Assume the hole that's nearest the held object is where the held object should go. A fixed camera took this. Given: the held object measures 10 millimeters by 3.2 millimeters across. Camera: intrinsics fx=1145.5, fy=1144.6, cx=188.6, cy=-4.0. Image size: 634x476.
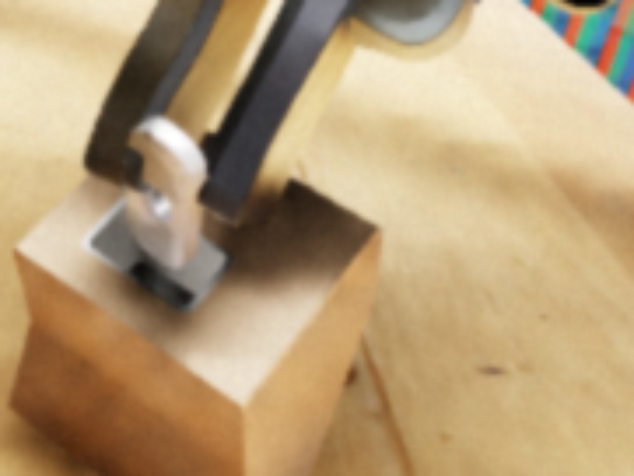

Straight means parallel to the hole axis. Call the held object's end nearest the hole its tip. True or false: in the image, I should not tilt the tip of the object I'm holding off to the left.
True
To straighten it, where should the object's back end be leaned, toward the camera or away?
It should be leaned away from the camera.
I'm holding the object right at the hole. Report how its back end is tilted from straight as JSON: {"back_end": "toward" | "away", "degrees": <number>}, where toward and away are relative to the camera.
{"back_end": "toward", "degrees": 3}
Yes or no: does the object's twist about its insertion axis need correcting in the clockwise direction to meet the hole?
No
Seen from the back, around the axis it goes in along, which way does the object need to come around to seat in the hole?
Counterclockwise
